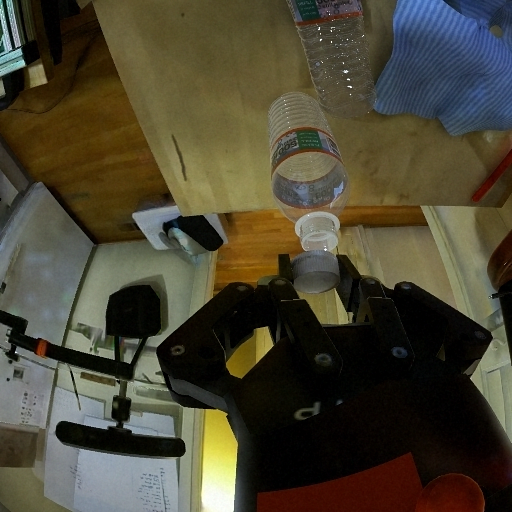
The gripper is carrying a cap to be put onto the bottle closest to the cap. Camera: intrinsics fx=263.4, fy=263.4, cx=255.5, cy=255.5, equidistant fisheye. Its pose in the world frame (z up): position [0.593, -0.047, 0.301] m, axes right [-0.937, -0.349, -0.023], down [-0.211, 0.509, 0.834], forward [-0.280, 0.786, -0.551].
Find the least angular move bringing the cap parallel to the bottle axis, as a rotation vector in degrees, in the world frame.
[-1, 0, 0]

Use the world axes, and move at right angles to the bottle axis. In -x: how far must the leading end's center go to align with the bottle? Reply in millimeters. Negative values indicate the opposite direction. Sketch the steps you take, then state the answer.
Move right ≈ 5.6 mm, along [-0.81, -0.58, 0.00]
Move away from the camera ≈ 2.3 mm, along [-0.58, 0.81, 0.00]
x: 5.6 × -0.81 + 2.3 × -0.58 = -5.9 mm
Answer: +5.9

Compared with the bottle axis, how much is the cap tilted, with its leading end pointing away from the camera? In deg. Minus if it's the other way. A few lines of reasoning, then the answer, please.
If it were straight, the cap would be seen about 59° from end-on
It's seen about 58° from end-on
Its tail end leans 59 - 58 = 1° toward the camera, so its leading end points away from the camera
Answer: +1

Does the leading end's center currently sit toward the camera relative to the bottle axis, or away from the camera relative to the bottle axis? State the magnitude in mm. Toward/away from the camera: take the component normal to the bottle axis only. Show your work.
Leading end at (313, 263), bottle at (320, 243)
Gap along the axis ≈ 16.1 mm
Pushed straight on, it lands at (311, 242)
Its miss has a component of 2.0 px toward the camera
Scale that way ≈ 0.87 px/mm
Offset = 2.0 / 0.87 = 2.3 mm
Answer: Toward, 2.3 mm
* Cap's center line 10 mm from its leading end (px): (315, 277)
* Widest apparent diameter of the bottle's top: 37 px
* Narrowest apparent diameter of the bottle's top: 21 px
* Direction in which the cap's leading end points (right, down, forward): [0.02, -0.82, 0.56]
